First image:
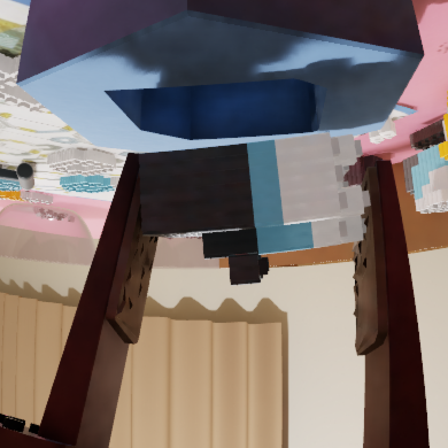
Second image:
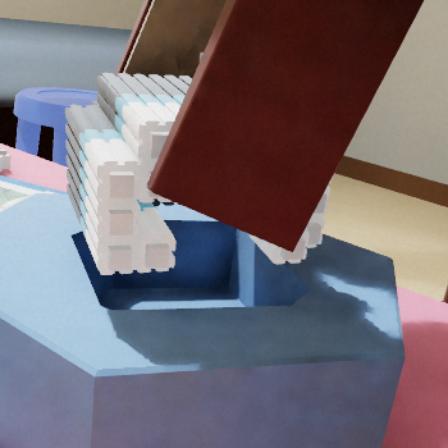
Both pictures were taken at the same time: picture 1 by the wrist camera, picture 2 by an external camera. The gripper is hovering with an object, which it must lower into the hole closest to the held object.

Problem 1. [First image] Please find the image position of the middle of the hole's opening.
(225, 115)
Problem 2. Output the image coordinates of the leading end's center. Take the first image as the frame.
(255, 157)
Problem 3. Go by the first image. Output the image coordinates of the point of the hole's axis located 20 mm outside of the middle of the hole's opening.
(226, 196)
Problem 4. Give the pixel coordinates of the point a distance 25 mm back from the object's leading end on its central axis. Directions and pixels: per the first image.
(265, 260)
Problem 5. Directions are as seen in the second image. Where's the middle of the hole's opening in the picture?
(183, 257)
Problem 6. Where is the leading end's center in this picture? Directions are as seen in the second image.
(186, 217)
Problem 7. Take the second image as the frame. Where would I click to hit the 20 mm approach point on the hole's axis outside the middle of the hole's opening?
(194, 158)
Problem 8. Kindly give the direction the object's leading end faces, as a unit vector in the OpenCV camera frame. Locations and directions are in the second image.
[-0.10, 0.88, 0.47]
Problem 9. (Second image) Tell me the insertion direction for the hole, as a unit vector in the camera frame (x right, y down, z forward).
[-0.14, 0.91, 0.40]
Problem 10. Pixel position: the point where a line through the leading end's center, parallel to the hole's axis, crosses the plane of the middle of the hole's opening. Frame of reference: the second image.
(180, 270)
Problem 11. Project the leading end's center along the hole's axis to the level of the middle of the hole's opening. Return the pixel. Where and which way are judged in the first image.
(254, 116)
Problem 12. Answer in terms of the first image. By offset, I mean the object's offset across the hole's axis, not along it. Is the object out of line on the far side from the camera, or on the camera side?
On the far side from the camera, 2 mm.
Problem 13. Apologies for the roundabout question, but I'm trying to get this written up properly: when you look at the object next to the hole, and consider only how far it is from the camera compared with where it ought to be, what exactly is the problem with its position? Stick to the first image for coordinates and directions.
It's too far from the camera
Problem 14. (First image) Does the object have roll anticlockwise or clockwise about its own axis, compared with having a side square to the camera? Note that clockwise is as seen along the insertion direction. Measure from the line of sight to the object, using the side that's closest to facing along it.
Anticlockwise
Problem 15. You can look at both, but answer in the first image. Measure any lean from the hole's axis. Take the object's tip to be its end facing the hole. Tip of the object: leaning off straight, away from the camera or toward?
Toward
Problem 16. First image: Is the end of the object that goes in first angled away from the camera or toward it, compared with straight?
toward
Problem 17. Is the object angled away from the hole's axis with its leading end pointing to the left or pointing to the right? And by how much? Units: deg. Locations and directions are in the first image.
Left, 4°
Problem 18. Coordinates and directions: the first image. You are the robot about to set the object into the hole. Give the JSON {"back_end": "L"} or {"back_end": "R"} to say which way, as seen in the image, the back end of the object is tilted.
{"back_end": "R"}
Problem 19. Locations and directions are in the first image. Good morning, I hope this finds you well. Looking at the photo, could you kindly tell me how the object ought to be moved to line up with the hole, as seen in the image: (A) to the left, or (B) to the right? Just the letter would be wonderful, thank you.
A
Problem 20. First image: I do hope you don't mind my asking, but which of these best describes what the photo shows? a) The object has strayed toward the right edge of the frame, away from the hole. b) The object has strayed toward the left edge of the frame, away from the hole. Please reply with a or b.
a
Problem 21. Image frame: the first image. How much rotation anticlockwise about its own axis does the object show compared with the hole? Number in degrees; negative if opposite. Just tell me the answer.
0
